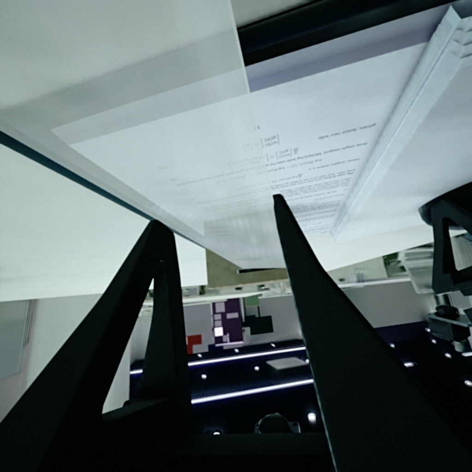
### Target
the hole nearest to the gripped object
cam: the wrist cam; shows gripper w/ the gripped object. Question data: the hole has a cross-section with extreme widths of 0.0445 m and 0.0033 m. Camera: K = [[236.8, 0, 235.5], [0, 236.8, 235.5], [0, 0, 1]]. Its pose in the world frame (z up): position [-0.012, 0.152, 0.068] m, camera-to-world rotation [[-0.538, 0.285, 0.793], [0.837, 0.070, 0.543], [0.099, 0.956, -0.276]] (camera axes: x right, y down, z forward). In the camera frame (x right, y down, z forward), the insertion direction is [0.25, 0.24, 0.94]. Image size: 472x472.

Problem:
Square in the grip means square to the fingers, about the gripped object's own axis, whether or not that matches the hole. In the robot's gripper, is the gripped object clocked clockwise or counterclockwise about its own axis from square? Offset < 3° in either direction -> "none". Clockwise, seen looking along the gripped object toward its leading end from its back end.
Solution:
clockwise
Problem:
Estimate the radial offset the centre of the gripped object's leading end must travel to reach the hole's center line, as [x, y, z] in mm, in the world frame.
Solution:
[3.2, -3.0, 0.8]
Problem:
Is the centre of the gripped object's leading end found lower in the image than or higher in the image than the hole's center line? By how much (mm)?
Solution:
higher, 1 mm
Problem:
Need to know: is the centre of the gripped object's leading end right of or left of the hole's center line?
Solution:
right
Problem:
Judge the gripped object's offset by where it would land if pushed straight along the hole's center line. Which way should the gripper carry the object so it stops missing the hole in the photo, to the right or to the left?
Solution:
It should carry it to the left.
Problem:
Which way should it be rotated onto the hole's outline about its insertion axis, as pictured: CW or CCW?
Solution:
CCW
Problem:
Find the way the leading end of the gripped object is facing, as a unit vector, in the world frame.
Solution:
[0.69, 0.72, 0.00]
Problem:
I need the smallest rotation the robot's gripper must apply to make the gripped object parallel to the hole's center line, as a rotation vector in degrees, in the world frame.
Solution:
[0, 0, 1]
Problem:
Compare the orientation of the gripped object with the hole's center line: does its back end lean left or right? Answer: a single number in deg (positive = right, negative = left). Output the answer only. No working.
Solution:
1
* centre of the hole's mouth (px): (260, 268)
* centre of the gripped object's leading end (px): (264, 267)
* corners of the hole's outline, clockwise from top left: (238, 270), (283, 264), (283, 267), (239, 273)
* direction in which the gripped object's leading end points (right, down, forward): [0.23, 0.25, 0.94]
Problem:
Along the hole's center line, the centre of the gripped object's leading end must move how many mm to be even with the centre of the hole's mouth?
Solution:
Can't tell exactly when looking along the axis: about 0 to 21 mm. A side view would help.
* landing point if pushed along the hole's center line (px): (265, 267)
